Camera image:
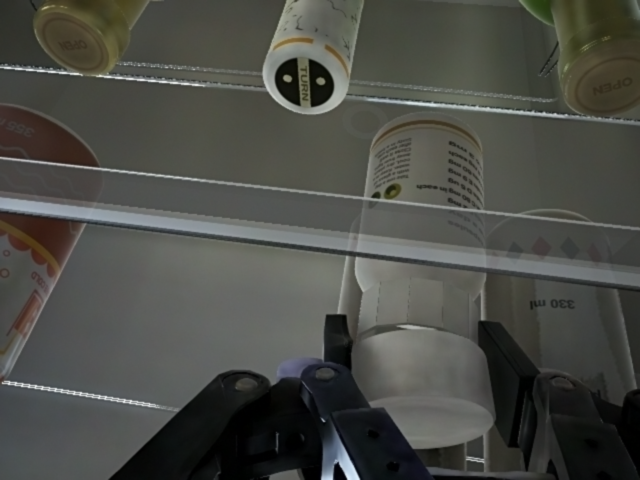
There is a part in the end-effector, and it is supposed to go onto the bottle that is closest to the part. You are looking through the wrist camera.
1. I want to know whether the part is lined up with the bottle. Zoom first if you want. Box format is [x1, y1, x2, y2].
[300, 250, 530, 480]
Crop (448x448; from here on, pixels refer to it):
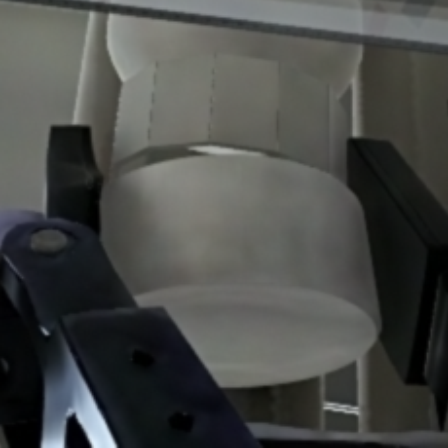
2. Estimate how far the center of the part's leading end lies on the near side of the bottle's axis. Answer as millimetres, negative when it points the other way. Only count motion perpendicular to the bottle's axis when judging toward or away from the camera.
0.1
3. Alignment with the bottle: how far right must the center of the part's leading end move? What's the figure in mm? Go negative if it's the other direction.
0.4
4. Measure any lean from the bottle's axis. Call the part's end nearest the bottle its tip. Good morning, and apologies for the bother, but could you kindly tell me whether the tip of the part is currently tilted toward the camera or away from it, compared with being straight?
Away
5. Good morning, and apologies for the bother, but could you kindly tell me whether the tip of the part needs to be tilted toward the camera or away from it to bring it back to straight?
Toward
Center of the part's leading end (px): (219, 223)
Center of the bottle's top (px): (223, 194)
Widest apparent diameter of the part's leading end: 282 px
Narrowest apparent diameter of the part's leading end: 128 px
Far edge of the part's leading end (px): (217, 281)
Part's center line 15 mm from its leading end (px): (226, 316)
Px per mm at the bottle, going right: 6.3
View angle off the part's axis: 64 degrees
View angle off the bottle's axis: 68 degrees
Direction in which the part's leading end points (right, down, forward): [0.04, -0.76, 0.65]
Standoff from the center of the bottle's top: 5.0 mm
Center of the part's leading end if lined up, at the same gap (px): (221, 224)
